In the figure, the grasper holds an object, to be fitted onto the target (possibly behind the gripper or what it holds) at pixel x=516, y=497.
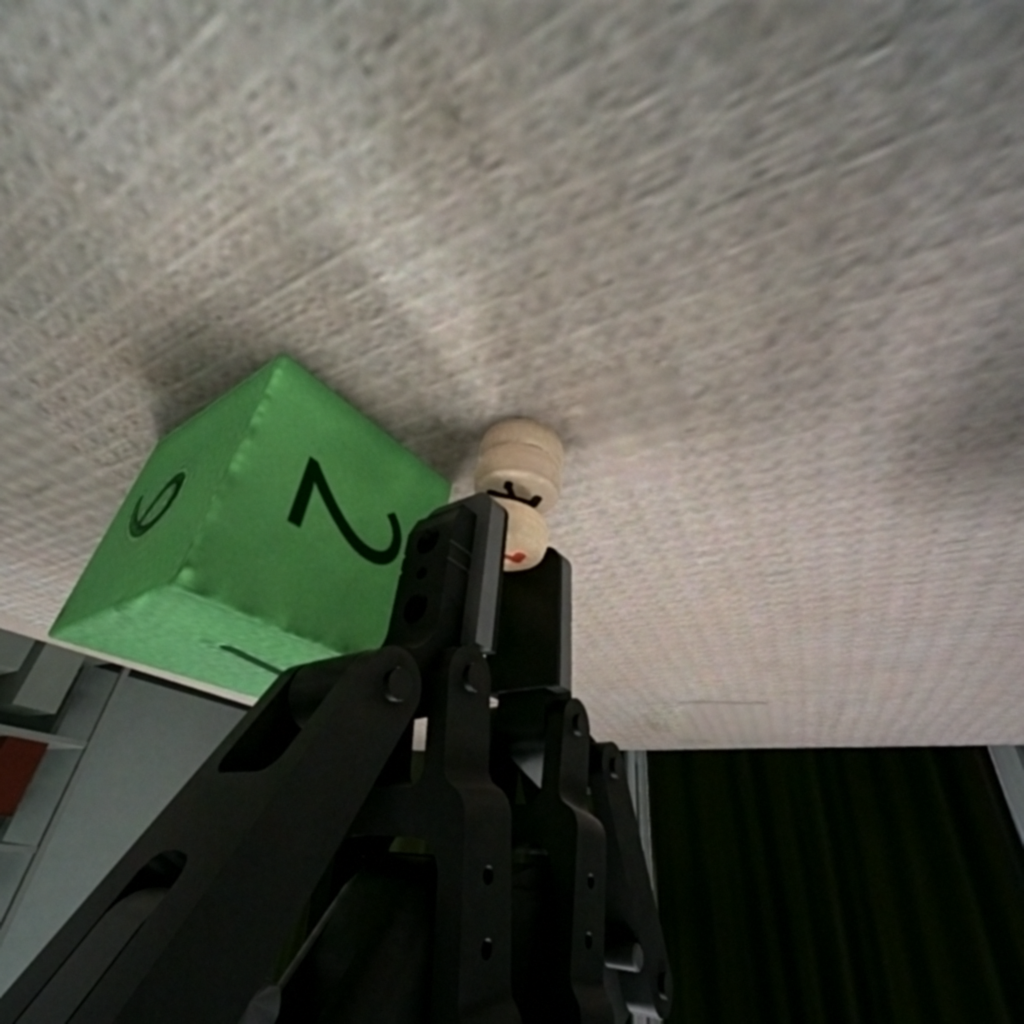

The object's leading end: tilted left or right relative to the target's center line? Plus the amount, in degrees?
right, 3°
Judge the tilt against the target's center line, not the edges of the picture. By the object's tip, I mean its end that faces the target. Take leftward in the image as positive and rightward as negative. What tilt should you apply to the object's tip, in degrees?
3°
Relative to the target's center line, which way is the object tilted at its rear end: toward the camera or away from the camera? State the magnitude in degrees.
away, 3°
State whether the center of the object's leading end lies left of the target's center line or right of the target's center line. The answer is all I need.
left
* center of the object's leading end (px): (503, 519)
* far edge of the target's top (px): (513, 520)
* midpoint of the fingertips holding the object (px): (498, 559)
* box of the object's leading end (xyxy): [460, 495, 547, 540]
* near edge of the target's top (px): (519, 471)
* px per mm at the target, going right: 3.6
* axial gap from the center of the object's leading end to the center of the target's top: 7.5 mm
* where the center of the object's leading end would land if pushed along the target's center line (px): (506, 496)
